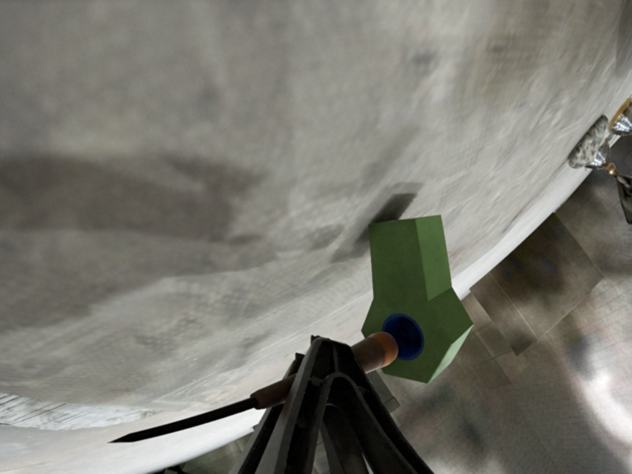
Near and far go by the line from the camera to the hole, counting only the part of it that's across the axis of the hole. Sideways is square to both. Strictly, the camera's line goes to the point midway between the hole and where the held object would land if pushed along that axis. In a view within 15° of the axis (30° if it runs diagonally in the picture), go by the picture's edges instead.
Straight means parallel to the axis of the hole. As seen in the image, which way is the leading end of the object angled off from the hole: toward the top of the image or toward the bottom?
bottom

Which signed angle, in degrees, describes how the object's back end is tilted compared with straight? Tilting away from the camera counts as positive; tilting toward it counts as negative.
-6°

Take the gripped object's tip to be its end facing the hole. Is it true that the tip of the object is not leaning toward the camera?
Yes

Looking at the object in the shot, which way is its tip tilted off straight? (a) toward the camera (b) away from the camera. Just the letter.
b

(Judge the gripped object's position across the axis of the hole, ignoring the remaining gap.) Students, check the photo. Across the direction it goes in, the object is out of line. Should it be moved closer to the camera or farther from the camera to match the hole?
Closer
